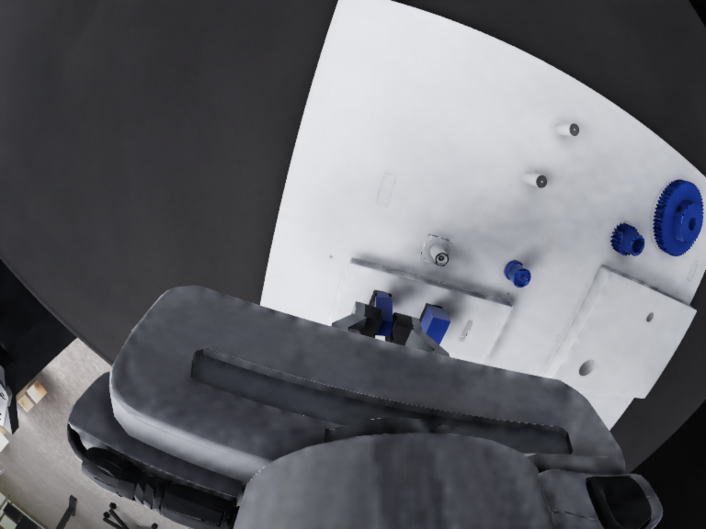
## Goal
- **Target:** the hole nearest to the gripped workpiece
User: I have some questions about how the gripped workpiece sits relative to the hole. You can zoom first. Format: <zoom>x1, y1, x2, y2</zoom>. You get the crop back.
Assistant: <zoom>340, 250, 440, 350</zoom>
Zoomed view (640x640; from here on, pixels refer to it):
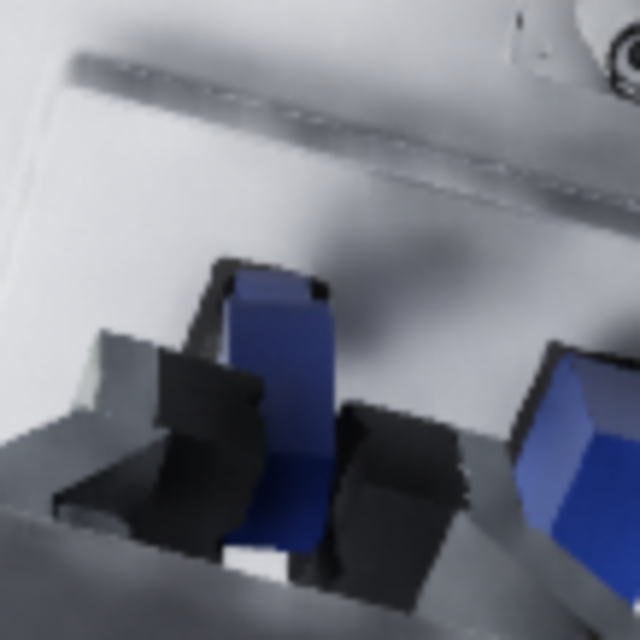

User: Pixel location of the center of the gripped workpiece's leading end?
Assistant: (263, 358)

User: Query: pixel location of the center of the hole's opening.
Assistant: (238, 371)

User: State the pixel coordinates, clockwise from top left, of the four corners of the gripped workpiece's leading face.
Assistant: (238, 268), (307, 273), (287, 444), (220, 440)

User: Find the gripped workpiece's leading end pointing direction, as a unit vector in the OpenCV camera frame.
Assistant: [0.03, -0.35, 0.94]

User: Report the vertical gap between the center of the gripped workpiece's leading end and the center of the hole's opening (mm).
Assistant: 6.7 mm

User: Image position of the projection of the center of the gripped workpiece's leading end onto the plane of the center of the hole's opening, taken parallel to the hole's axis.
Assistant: (260, 327)

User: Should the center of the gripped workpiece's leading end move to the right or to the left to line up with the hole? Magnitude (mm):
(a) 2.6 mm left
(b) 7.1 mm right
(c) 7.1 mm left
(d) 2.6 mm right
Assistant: a

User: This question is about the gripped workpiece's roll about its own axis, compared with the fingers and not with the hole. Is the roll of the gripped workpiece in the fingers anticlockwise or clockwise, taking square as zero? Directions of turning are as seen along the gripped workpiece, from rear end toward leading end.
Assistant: anticlockwise

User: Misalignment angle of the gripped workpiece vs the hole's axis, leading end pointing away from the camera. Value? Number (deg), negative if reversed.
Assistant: 0

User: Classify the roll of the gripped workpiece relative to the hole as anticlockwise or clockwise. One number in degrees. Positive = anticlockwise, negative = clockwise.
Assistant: 12

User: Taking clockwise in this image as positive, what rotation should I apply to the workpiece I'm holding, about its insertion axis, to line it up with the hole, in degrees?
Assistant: +12°

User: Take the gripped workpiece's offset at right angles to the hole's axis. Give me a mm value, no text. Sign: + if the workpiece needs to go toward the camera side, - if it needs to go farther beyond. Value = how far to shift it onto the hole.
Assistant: -4.7

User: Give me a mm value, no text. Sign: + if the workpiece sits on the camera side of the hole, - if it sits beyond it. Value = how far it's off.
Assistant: 4.7

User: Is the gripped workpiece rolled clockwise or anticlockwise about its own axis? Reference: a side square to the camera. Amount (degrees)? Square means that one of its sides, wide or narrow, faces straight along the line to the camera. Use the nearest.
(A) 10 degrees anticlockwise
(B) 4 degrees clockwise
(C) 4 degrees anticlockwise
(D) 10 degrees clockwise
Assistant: D

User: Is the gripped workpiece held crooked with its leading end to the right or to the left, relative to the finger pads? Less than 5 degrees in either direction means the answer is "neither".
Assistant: neither
